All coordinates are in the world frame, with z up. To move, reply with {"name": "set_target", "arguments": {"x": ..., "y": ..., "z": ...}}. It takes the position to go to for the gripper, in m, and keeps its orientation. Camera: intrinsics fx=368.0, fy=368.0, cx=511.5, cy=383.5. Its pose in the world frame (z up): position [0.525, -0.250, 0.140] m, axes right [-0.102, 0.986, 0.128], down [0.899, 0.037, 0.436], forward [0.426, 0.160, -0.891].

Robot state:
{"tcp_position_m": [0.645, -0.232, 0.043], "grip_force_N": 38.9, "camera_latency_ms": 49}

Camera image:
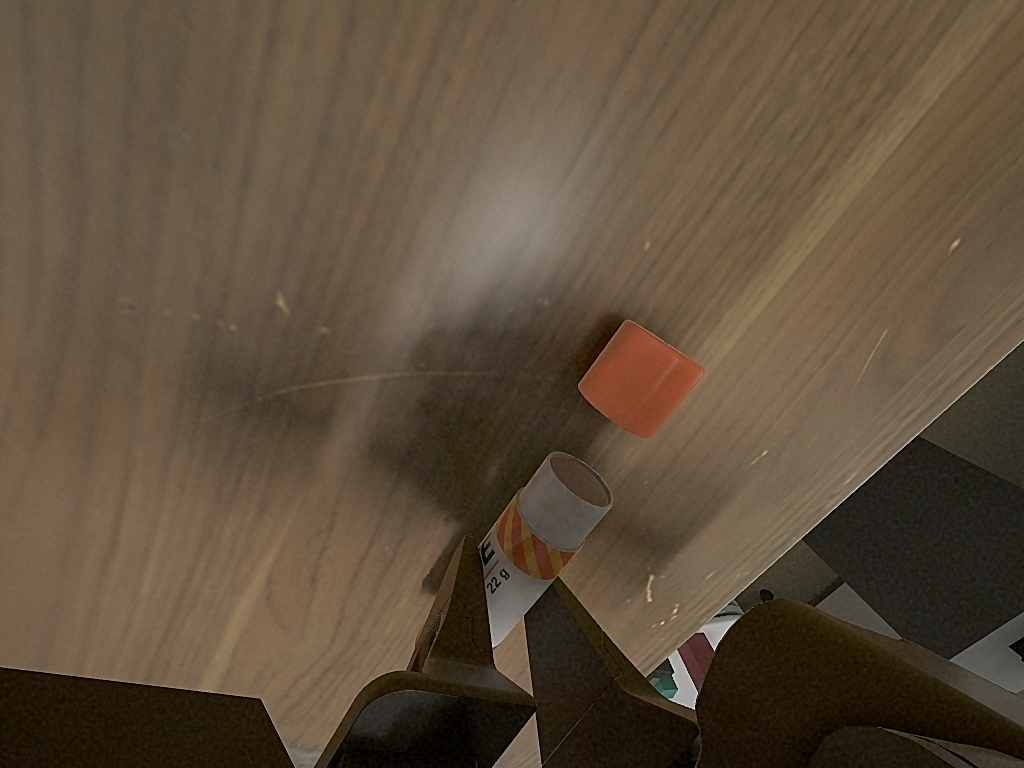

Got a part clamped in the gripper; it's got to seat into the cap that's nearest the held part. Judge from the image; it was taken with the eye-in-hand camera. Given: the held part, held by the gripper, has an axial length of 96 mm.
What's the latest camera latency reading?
49 ms
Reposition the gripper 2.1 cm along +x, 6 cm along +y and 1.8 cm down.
{"name": "set_target", "arguments": {"x": 0.666, "y": -0.172, "z": 0.025}}
